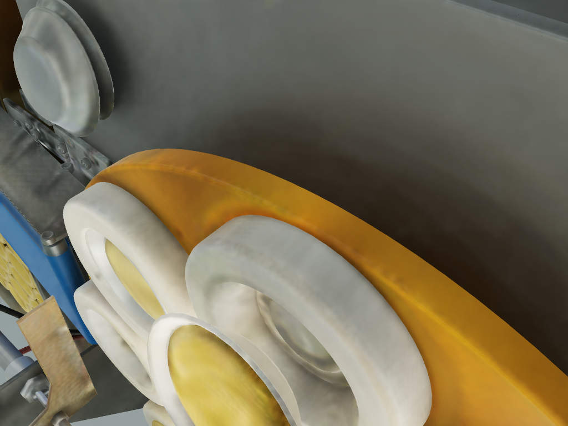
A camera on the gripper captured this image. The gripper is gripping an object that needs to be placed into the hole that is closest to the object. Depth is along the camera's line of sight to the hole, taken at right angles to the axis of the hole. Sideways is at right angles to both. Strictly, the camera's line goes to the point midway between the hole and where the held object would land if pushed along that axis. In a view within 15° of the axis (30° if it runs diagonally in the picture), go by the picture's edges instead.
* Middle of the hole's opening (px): [280, 361]
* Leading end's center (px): [248, 387]
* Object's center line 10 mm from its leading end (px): [228, 404]
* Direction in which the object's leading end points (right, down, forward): [0.64, -0.38, 0.67]
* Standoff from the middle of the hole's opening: 1.53 cm
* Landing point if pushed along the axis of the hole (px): [277, 358]
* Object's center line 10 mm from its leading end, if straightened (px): [228, 407]

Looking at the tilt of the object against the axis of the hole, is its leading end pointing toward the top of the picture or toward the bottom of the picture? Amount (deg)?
Down, 3 degrees

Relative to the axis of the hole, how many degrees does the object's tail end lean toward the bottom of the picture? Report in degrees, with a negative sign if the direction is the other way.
-3

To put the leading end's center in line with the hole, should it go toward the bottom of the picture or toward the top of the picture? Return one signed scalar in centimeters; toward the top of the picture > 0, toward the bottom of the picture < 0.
-0.13

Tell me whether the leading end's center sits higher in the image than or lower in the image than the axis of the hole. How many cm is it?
Higher, 0.13 cm

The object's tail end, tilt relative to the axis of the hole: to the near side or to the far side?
Near side

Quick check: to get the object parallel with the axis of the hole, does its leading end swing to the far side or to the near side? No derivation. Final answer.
Near side
